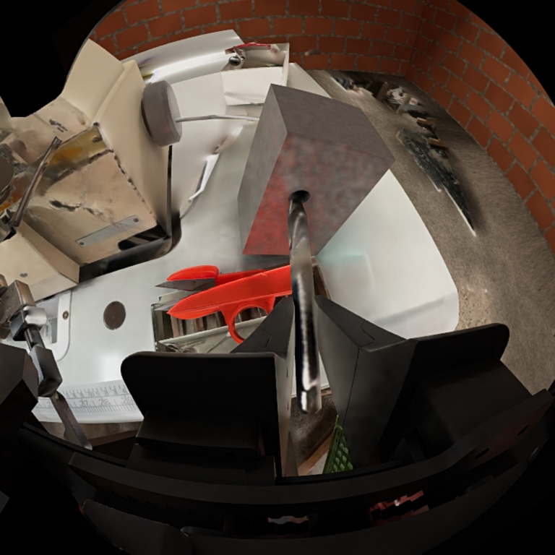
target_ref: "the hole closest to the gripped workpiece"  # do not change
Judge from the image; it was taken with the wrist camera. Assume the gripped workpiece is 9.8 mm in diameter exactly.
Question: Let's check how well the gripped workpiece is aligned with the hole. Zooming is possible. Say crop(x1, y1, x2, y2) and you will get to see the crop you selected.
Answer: crop(230, 160, 340, 270)
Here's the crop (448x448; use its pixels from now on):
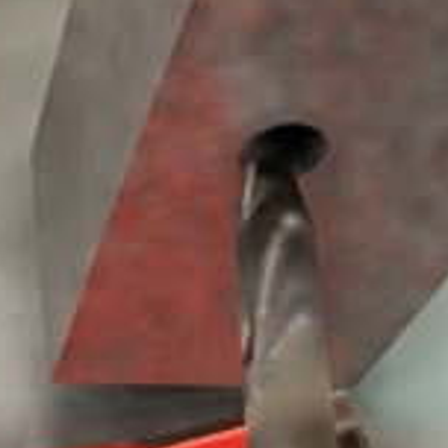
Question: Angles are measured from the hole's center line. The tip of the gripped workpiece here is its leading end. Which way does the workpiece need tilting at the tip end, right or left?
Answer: Left
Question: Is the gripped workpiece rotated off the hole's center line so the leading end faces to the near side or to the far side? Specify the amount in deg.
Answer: Near side, 1°
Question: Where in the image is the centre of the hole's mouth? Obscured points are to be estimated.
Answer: (286, 152)
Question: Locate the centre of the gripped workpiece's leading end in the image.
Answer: (268, 169)
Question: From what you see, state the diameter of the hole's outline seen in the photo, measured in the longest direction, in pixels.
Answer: 85 px
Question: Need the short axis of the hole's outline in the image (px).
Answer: 53 px
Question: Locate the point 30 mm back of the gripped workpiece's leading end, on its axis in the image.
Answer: (286, 376)
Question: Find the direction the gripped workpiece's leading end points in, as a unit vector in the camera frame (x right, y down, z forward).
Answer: [-0.03, -0.93, 0.36]
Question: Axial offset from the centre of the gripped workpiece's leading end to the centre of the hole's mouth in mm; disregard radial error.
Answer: 2.3 mm
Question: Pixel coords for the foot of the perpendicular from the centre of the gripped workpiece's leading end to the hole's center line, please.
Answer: (289, 165)
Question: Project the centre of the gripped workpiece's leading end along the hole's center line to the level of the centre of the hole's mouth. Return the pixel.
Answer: (265, 156)
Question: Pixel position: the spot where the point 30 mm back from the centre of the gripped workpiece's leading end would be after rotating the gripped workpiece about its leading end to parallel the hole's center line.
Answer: (315, 369)
